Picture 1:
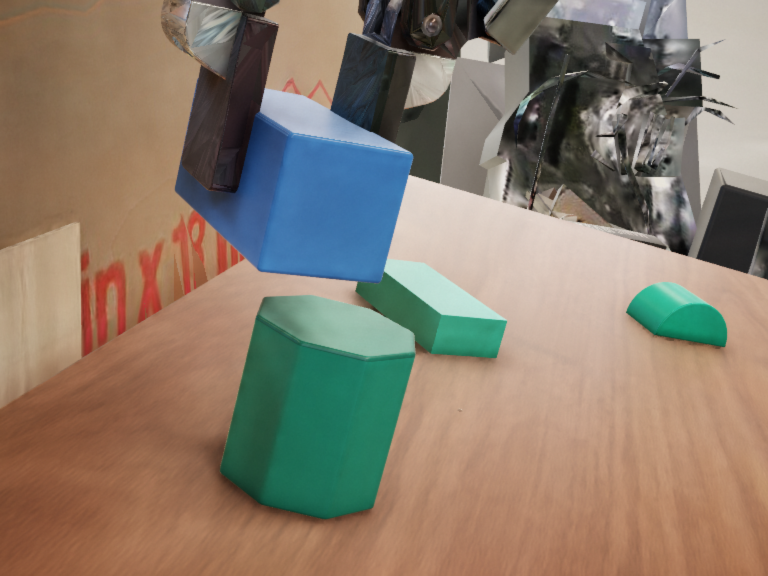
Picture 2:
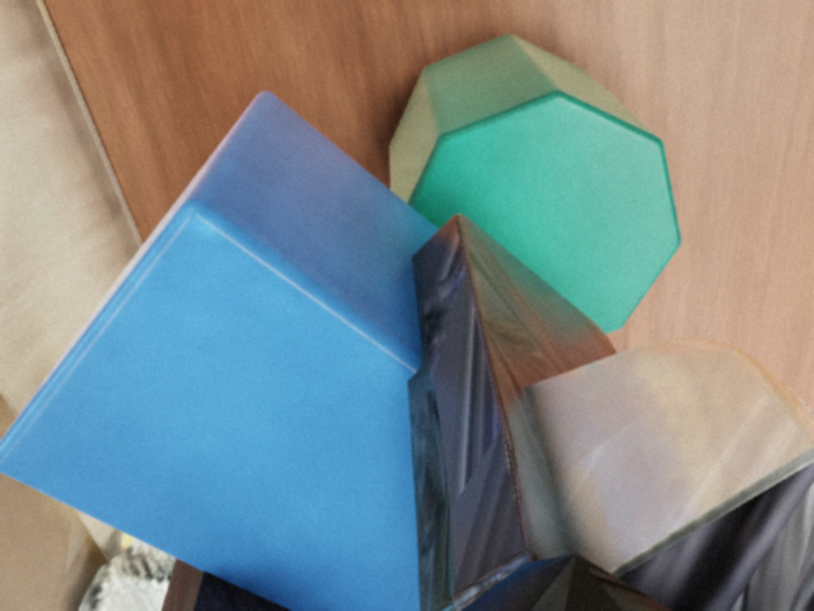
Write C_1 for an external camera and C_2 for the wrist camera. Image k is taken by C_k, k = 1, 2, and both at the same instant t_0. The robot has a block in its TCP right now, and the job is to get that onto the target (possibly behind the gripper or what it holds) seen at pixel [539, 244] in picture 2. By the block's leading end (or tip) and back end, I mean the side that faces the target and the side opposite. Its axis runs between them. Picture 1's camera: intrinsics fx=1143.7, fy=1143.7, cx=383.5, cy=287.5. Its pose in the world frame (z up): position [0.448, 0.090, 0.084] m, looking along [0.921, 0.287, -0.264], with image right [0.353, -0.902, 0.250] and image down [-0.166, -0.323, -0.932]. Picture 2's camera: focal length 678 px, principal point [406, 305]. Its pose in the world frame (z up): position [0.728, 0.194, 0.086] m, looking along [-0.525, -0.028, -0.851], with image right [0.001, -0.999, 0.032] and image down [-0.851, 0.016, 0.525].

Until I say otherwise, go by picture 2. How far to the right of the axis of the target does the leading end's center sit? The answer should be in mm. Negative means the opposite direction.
-20.2

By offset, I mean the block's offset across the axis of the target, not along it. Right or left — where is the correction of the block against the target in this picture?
Right

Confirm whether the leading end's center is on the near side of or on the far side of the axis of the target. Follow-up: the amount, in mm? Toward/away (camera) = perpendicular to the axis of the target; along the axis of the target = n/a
Far side, 0.2 mm

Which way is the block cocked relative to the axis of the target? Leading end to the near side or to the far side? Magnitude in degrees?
0°

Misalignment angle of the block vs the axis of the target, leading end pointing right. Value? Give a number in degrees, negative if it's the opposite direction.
0
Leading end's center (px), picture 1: [270, 235]
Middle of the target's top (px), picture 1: [338, 323]
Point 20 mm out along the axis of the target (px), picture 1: [359, 242]
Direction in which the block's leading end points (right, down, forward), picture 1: [-0.24, 0.94, 0.26]
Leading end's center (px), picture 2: [399, 345]
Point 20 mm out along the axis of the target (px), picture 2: [575, 325]
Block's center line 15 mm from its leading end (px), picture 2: [401, 430]
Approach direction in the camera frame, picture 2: [-0.03, -0.52, 0.85]
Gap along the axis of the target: 16.0 mm
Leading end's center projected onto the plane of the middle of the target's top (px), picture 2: [396, 279]
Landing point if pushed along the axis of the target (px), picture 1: [254, 300]

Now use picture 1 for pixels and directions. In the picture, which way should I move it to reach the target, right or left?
right

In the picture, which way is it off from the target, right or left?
left
